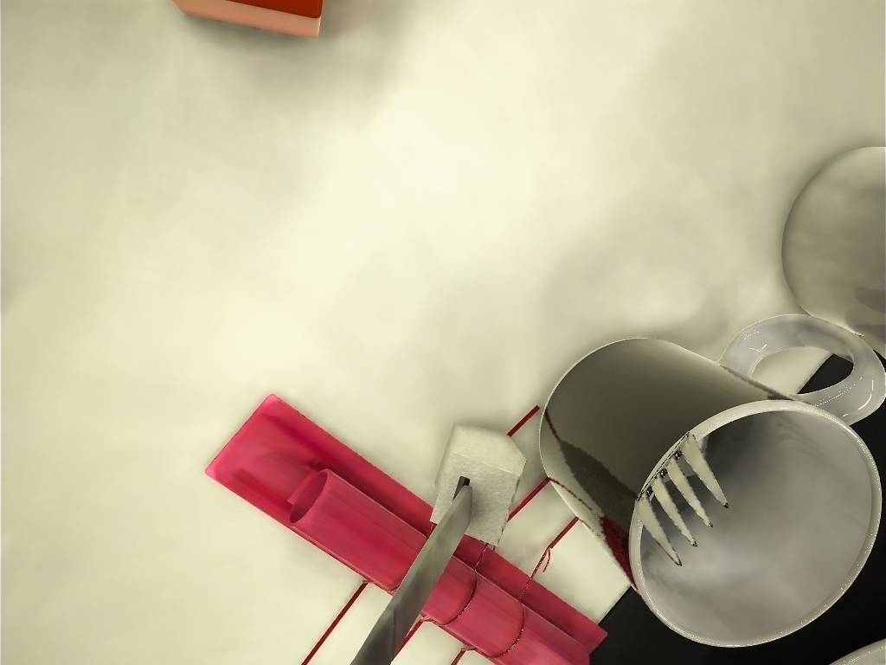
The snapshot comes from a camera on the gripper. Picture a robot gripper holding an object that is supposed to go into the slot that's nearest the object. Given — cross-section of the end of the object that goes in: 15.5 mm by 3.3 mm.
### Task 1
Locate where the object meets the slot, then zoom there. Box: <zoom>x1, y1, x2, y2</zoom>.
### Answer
<zoom>410, 460, 510, 560</zoom>
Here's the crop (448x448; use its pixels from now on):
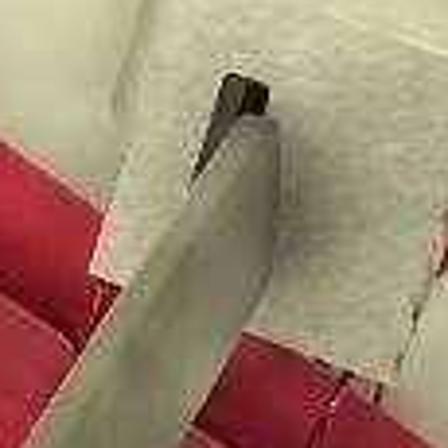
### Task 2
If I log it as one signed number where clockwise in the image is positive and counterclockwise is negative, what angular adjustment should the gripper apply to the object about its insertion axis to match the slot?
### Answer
14°
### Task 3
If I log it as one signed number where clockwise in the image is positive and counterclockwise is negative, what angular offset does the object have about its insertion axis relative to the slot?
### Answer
-14°
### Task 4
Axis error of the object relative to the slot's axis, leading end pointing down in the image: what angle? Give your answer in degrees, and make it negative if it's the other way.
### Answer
0
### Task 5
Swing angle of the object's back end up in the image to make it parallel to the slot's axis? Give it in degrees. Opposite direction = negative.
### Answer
0
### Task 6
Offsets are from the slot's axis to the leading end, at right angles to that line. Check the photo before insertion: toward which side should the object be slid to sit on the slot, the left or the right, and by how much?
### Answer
The left, 3.5 mm
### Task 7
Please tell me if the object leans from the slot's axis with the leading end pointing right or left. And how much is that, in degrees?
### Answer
left, 1°
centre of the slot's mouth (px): [220, 168]
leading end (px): [260, 191]
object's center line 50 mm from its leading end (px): [142, 391]
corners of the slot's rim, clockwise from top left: [225, 69], [272, 86], [215, 265], [169, 248]
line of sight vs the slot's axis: 19°
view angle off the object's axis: 19°
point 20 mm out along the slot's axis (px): [173, 237]
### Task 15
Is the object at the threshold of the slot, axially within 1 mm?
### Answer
yes
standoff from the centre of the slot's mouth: 0.5 mm
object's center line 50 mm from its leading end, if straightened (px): [134, 392]
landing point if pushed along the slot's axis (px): [261, 190]
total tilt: 1°
